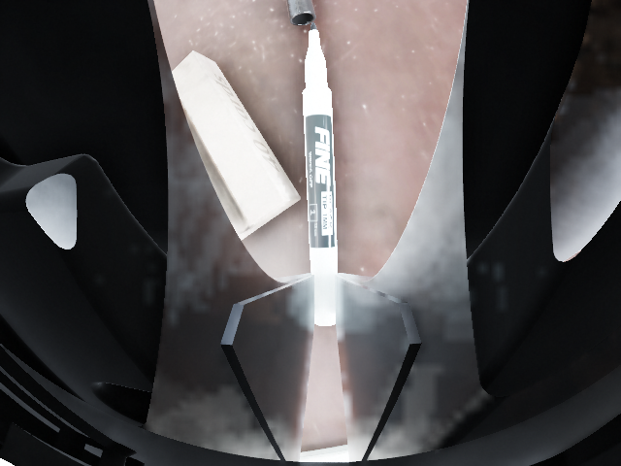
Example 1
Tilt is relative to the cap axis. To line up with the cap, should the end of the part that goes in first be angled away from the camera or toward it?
toward

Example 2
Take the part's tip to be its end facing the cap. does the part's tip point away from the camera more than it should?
yes

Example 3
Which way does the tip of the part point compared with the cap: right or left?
Right

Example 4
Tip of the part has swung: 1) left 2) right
2

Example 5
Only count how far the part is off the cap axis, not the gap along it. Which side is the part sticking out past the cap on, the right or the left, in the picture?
right

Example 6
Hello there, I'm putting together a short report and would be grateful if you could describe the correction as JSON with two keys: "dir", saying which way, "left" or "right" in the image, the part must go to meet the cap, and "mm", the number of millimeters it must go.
{"dir": "left", "mm": 4}

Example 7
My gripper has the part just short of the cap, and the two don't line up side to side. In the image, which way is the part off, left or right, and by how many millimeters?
Right, 4 mm
